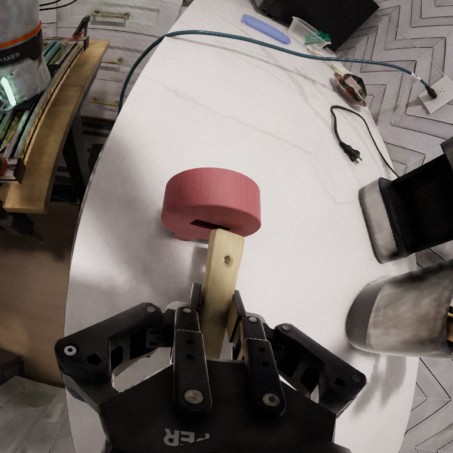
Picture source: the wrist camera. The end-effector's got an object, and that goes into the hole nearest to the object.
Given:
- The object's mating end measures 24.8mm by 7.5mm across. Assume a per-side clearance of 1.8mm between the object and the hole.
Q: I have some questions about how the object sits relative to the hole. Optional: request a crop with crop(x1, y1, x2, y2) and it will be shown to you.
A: crop(140, 210, 300, 370)
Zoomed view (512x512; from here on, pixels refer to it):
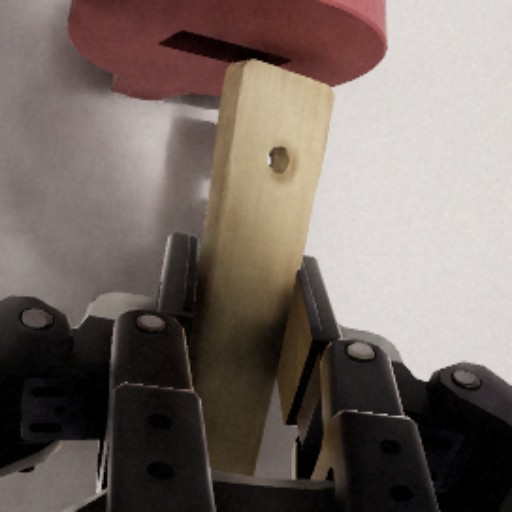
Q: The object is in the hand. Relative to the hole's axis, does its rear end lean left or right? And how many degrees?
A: left, 7°
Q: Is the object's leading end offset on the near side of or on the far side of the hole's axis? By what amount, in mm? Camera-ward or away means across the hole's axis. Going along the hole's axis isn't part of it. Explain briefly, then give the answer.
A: Leading end at (283, 72), hole at (226, 52)
Gap along the axis ≈ 3.4 mm
Pushed straight in, it lands at (283, 58)
Its miss has a component of 3.2 px to the far side
Scale that way ≈ 1.54 px/mm
Offset = 3.2 / 1.54 = 2.1 mm
Final answer: far side, 2.1 mm
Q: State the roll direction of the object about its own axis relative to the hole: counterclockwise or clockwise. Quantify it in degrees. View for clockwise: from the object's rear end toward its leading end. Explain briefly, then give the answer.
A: Across its leading end, its midline runs from (238, 58) to (324, 86)
Matched to the hole, that would run from (238, 57) to (324, 86)
So it's rolled about 0°
Final answer: 0°
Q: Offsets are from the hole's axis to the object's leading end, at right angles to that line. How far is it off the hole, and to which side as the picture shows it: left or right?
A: 12.5 mm to the right
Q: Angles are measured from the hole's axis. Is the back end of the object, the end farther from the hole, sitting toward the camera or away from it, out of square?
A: Away from it
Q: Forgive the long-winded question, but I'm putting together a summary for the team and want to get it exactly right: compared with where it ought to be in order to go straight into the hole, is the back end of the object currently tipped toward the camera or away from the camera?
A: Away
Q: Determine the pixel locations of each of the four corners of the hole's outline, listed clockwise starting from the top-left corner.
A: (156, 44), (181, 29), (294, 60), (265, 72)
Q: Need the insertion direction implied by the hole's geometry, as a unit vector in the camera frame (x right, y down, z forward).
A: [0.03, -0.94, 0.34]
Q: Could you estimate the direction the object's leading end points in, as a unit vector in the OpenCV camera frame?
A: [0.15, -0.95, 0.27]
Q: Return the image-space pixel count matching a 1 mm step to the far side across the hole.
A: 1.6
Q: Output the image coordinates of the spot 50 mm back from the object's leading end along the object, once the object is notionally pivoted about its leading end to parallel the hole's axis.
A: (276, 306)
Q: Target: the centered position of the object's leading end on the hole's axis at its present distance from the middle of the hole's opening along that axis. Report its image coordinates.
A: (225, 67)
